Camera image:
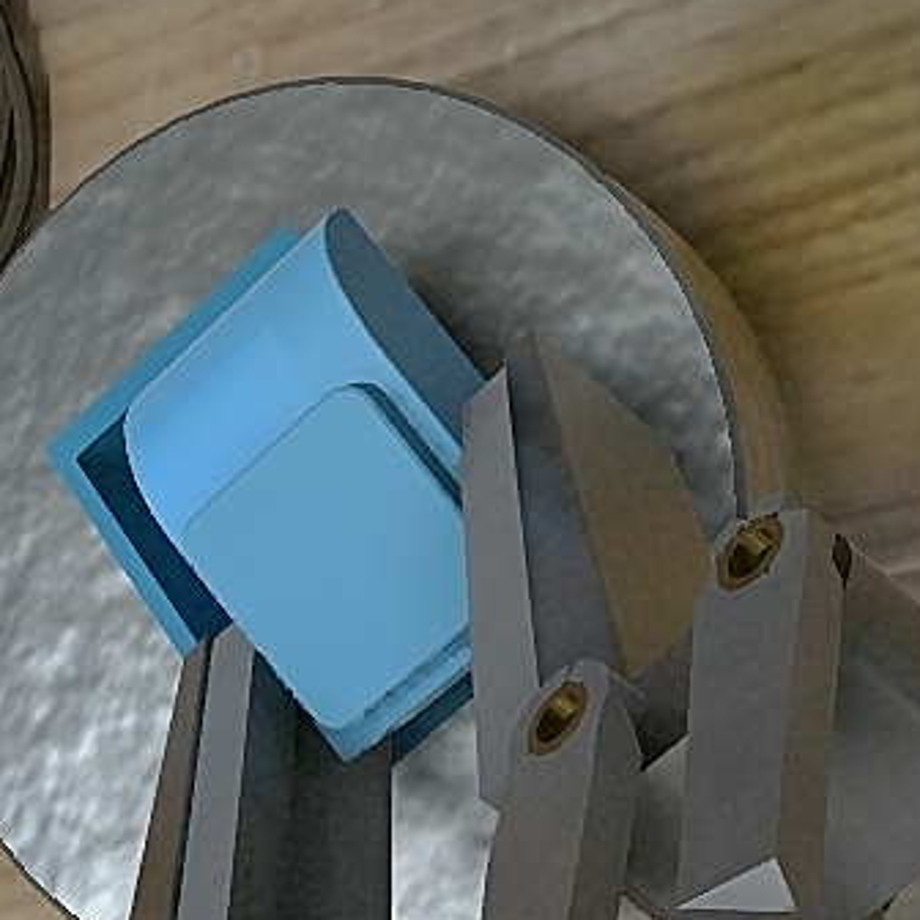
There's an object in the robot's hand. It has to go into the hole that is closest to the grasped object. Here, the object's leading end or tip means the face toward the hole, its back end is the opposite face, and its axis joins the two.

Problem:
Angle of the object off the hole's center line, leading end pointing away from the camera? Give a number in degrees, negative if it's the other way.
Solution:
6

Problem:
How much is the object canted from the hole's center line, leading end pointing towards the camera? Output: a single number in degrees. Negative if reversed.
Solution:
-6

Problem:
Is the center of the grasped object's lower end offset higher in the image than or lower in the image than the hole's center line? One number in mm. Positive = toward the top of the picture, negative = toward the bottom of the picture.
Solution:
9.0
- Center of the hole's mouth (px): (295, 525)
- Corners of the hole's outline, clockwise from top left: (74, 459), (287, 260), (538, 597), (303, 801)
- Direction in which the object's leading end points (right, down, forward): [0.28, -0.13, 0.95]
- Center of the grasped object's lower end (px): (380, 465)

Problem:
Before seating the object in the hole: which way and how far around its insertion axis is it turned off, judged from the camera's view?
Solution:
clockwise 2°

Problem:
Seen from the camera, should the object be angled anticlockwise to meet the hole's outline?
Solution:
Yes

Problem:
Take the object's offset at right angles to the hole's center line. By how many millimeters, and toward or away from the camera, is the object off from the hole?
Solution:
15.4 mm toward the camera.

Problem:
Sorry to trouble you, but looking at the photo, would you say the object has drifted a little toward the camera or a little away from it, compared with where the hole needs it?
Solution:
toward
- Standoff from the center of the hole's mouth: 12.7 mm
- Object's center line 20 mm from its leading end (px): (304, 492)
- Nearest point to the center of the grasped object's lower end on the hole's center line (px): (242, 513)

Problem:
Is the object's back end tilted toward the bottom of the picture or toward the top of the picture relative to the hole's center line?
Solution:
Down

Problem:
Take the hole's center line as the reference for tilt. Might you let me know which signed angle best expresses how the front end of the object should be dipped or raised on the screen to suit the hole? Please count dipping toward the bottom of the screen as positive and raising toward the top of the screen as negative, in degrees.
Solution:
+14°

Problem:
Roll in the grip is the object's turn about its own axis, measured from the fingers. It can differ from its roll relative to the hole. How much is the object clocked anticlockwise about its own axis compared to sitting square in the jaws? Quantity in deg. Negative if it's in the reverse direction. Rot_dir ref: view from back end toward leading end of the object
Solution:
-2
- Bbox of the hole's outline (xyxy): [74, 260, 538, 801]
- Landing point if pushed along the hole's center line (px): (427, 479)
